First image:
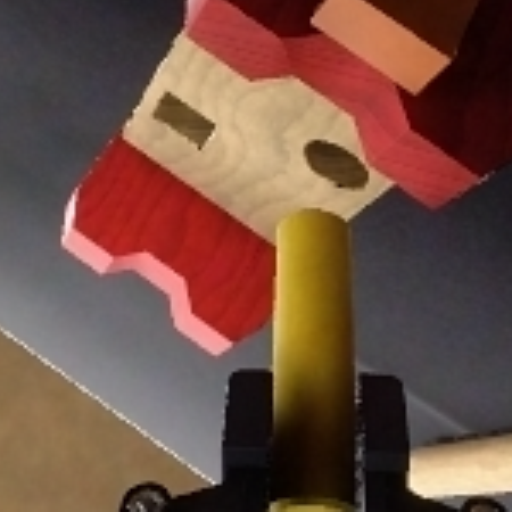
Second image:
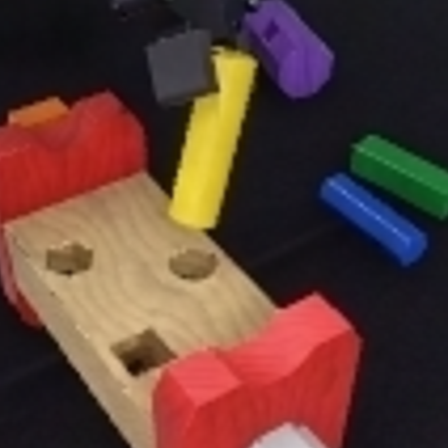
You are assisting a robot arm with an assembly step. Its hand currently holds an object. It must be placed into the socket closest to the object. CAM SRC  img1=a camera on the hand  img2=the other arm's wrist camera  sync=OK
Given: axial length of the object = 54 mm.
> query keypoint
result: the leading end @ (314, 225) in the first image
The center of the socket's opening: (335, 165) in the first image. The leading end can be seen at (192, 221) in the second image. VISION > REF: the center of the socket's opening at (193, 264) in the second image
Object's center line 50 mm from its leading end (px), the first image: (312, 491)
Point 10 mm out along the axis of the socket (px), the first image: (316, 201)
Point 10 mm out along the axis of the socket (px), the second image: (192, 241)
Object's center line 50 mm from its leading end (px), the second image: (229, 67)
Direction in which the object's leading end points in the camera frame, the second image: [-0.24, 0.87, 0.43]
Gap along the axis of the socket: 16.4 mm
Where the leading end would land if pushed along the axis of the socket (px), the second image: (192, 257)
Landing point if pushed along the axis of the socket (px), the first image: (345, 165)
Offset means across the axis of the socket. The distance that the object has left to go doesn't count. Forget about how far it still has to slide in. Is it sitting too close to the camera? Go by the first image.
Yes
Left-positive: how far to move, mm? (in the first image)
2.0 mm
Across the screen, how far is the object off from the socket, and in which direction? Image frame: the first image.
2.0 mm to the right
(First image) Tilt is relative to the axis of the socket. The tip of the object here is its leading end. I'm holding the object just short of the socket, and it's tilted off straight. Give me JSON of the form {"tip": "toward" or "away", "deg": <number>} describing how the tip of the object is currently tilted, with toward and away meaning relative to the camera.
{"tip": "away", "deg": 6}
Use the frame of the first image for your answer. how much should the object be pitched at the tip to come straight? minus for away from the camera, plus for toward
+6°
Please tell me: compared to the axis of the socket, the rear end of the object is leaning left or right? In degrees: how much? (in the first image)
Right, 24°
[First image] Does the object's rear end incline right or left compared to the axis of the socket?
Right
